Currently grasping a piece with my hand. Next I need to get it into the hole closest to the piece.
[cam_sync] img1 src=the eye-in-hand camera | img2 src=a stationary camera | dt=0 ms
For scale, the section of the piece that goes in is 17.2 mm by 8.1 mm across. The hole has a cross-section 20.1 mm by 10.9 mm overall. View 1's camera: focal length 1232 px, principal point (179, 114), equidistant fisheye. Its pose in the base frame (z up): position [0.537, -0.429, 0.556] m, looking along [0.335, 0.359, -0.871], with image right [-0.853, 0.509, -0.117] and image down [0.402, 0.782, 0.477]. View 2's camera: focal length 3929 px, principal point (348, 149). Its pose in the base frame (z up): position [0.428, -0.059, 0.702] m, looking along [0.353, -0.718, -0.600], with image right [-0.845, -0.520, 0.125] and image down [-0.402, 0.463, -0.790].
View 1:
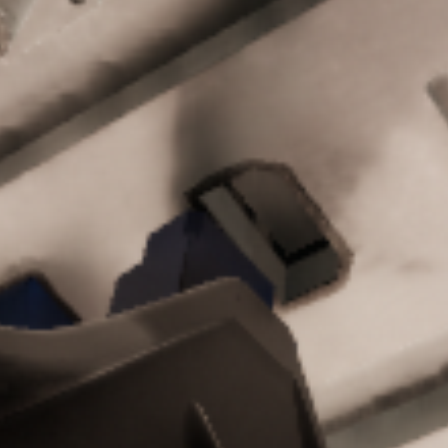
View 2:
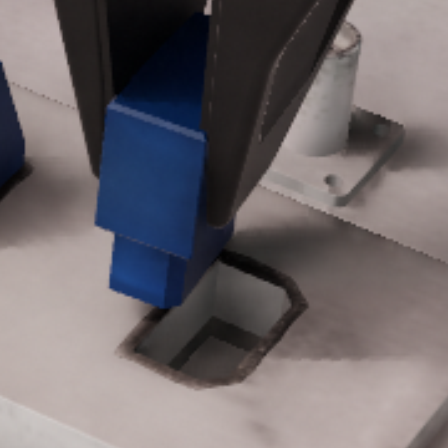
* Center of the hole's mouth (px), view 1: (276, 235)
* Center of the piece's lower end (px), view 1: (215, 265)
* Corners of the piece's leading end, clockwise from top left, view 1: (147, 235), (196, 203), (282, 294), (232, 322)
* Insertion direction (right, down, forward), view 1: [0.12, -0.48, 0.87]
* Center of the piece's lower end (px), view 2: (174, 257)
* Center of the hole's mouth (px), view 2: (219, 321)
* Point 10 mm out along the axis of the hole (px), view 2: (228, 251)
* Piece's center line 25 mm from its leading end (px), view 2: (195, 77)
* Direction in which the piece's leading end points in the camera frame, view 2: [-0.12, 0.79, 0.61]
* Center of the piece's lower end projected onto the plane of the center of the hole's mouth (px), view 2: (170, 285)
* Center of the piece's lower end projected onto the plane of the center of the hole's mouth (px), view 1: (218, 247)

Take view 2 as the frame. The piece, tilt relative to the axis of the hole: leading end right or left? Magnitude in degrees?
Right, 0.2°

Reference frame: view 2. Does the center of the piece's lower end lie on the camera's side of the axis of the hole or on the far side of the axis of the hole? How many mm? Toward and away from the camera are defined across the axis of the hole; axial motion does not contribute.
Far side, 5 mm

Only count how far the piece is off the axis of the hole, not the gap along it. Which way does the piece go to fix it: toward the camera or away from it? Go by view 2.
Toward the camera, 5 mm.

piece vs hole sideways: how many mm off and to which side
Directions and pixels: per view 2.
6 mm, left

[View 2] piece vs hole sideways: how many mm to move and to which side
6 mm, right

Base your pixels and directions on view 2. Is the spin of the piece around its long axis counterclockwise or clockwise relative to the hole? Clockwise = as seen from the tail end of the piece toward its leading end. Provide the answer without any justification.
Counterclockwise

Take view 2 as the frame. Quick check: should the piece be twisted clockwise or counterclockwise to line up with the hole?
clockwise
